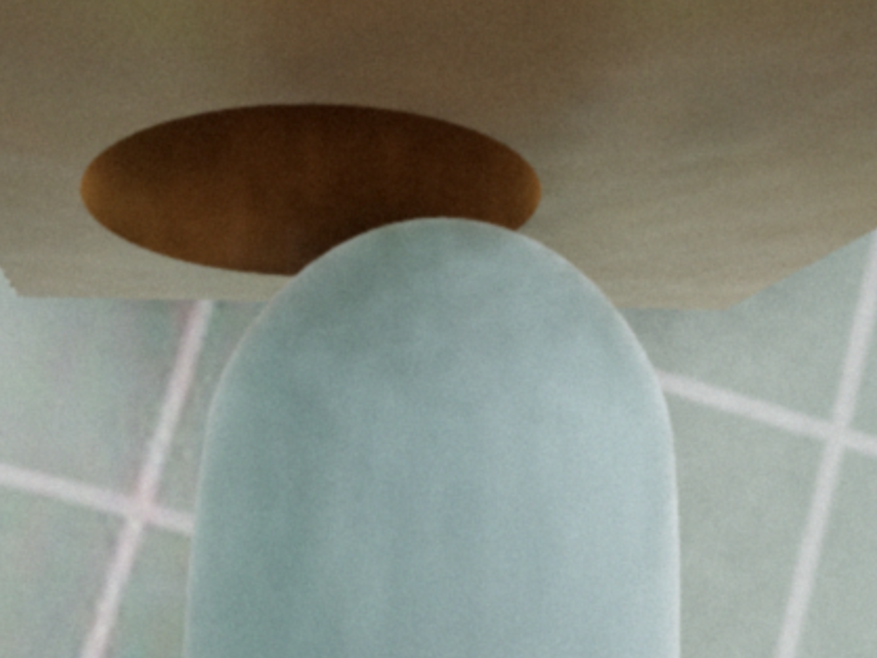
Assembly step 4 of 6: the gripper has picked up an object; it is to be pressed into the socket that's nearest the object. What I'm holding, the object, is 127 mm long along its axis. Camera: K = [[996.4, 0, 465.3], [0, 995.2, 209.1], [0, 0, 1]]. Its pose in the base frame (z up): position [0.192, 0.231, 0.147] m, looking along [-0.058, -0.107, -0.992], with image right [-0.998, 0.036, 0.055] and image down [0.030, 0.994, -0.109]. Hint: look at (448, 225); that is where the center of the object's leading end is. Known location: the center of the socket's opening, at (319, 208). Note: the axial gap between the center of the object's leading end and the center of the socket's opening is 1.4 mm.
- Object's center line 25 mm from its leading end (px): (433, 603)
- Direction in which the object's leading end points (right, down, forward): [0.03, -0.96, 0.28]
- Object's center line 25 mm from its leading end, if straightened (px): (466, 605)
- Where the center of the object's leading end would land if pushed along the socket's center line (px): (448, 206)

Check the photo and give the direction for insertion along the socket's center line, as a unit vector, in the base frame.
[0.00, -0.97, -0.25]

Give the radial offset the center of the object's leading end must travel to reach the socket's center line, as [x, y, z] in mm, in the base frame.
[9.1, -0.1, 0.3]

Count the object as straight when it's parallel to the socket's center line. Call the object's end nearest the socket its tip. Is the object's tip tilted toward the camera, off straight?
Yes.

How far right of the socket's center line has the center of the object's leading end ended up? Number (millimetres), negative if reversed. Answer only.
9.1

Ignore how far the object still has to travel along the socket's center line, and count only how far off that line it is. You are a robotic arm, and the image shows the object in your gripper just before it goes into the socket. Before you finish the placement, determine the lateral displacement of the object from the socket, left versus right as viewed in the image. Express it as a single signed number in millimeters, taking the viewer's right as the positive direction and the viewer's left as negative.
+9.1 mm

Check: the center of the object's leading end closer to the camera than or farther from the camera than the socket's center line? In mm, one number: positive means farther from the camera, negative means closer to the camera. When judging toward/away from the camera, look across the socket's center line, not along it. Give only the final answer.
0.1
